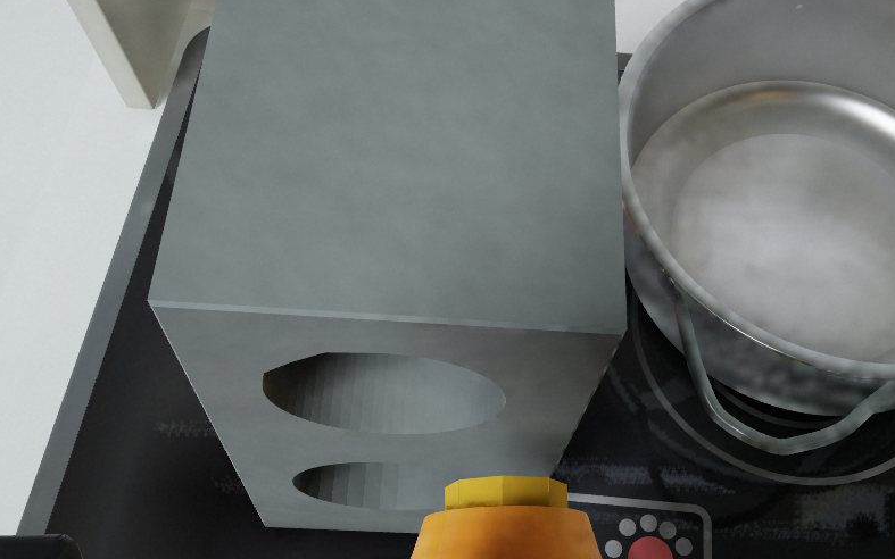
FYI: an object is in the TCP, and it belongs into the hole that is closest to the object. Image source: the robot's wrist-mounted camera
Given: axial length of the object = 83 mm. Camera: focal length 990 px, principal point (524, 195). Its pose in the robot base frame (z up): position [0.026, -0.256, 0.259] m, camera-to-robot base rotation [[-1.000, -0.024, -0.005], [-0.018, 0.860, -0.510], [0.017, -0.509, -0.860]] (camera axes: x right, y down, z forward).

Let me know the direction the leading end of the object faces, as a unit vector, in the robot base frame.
[0.02, -1.00, 0.09]

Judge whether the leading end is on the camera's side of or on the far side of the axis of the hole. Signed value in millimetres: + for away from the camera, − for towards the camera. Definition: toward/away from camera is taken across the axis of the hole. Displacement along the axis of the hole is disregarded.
1.0

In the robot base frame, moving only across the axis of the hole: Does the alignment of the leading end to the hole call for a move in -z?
no

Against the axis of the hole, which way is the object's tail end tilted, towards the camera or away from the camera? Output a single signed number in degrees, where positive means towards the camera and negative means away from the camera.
-5

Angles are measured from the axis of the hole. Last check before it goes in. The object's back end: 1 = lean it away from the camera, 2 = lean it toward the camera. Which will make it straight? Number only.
2

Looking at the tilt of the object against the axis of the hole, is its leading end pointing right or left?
left

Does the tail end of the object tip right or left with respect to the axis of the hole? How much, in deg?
2° right
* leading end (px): (506, 485)
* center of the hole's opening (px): (383, 397)
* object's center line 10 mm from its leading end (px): (505, 553)
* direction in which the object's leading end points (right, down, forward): [0.00, -0.90, 0.43]
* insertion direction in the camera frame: [0.02, -0.86, 0.51]

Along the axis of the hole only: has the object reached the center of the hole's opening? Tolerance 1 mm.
no
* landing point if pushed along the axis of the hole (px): (508, 404)
